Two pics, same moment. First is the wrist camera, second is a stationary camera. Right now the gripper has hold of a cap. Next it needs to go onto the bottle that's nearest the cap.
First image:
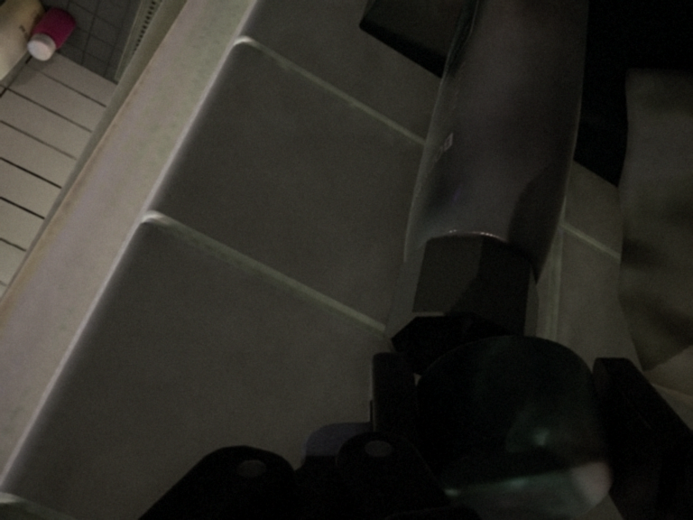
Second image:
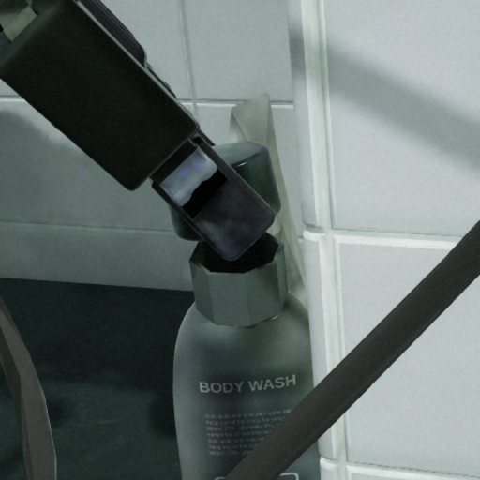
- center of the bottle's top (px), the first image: (458,354)
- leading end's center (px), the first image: (501,386)
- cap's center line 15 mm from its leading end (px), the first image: (511,452)
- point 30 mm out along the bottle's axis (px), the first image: (436,489)
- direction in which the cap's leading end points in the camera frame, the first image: [0.00, -0.72, 0.69]
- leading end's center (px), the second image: (228,223)
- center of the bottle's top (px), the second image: (236,251)
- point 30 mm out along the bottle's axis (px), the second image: (227,169)
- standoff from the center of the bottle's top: 6 mm
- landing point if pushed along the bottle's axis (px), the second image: (230,237)
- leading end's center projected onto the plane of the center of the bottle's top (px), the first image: (503,363)
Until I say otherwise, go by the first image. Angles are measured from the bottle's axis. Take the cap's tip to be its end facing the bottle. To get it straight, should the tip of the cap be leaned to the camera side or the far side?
Lean it 4° to the camera side.
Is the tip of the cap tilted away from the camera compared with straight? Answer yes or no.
yes
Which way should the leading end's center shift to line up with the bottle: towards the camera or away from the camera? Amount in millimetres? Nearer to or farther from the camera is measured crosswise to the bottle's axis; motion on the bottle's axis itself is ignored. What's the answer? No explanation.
1 mm towards
